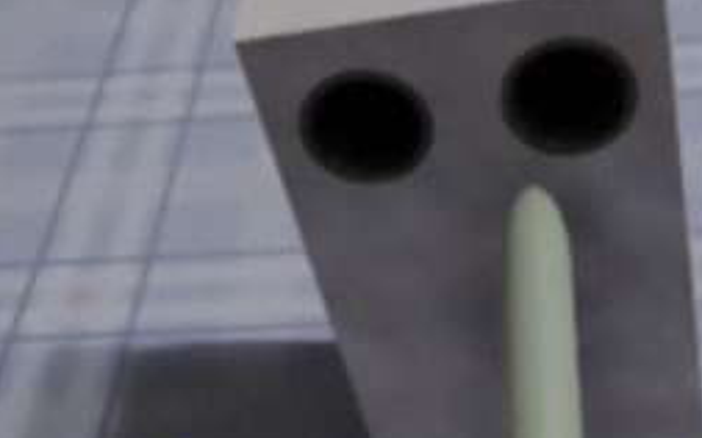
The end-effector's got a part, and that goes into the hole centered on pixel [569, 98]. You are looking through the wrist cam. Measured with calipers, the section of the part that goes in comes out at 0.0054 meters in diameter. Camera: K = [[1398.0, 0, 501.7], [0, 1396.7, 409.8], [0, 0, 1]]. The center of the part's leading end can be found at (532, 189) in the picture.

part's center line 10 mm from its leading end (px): (536, 295)
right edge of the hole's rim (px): (627, 95)
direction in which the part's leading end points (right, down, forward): [-0.02, -0.86, 0.51]
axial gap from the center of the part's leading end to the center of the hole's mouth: 1.6 mm
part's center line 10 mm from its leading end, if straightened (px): (535, 273)
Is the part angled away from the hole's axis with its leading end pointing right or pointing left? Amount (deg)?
0°
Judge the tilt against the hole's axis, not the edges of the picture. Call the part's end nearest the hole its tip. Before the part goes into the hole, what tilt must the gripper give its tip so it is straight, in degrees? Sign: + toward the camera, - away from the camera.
-14°
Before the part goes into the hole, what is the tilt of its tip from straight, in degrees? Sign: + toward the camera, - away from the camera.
+14°
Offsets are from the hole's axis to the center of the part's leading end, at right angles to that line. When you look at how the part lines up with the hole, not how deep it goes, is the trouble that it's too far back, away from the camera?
Yes
